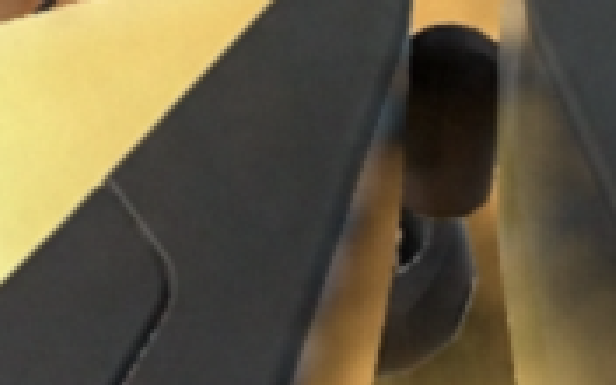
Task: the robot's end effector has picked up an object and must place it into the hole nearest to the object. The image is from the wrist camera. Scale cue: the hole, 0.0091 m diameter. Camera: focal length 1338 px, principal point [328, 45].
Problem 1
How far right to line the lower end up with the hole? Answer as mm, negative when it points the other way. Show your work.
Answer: Lower end at [441, 184], hole at [371, 224]
Gap along the axis ≈ 9.5 mm
Pushed straight in, it lands at [435, 250]
Its miss has a component of 65.3 px right
Scale that way ≈ 12.54 px/mm
Offset = 65.3 / 12.54 = 5.2 mm
=> -5.2

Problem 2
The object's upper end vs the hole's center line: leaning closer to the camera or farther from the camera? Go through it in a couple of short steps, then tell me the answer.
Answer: If it were straight, the object would be seen about 33° from end-on
It's seen about 44° from end-on
Its upper end leans 44 - 33 = 11° farther from the camera, so its lower end points closer to the camera
=> Farther

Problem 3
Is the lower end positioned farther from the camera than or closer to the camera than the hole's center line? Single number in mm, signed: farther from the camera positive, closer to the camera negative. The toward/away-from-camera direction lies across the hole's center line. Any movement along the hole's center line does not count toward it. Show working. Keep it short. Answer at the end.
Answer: Lower end at [441, 184], hole at [371, 224]
Gap along the axis ≈ 9.5 mm
Pushed straight in, it lands at [435, 250]
Its miss has a component of 21.8 px closer to the camera
Scale that way ≈ 10.83 px/mm
Offset = 21.8 / 10.83 = 2.0 mm
=> -2.0
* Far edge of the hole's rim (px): [374, 176]
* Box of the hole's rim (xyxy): [314, 176, 426, 275]
